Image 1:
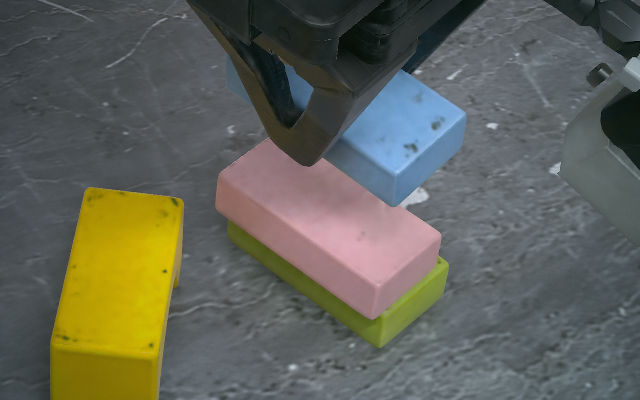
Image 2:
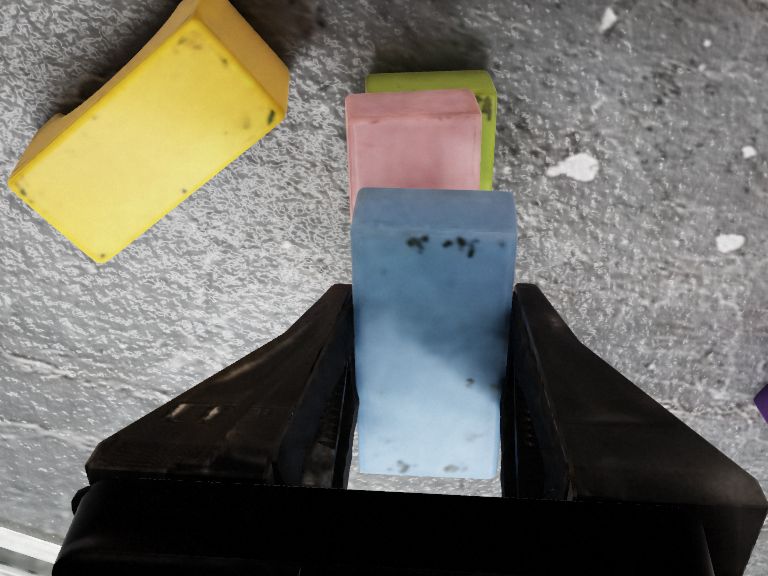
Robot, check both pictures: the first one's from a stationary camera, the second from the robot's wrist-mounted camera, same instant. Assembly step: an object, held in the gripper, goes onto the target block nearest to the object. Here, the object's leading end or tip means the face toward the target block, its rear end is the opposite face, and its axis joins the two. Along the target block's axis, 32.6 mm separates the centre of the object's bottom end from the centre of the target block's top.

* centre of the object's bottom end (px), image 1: (342, 118)
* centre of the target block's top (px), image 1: (329, 202)
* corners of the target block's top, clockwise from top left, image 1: (215, 172), (283, 124), (445, 232), (379, 288)
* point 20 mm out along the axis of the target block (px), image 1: (337, 152)
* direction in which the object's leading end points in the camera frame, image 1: [-0.03, 0.60, 0.80]
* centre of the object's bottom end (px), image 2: (432, 318)
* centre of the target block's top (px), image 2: (416, 237)
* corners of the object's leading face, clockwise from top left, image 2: (356, 183), (514, 188), (494, 430), (364, 424)
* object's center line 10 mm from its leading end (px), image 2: (430, 349)
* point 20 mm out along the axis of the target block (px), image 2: (425, 285)
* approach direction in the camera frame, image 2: [-0.07, -0.55, 0.83]
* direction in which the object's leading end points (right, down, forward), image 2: [0.08, -0.58, 0.81]
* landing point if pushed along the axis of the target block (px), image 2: (416, 237)
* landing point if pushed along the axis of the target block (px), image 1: (329, 202)

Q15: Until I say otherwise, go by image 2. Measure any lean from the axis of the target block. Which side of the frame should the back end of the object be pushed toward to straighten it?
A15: Right

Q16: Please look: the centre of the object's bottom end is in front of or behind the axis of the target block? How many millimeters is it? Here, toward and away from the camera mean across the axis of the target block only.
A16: 0 mm

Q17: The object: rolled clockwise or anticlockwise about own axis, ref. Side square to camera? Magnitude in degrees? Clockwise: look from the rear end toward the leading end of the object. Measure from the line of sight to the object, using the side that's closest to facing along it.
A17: 1° anticlockwise
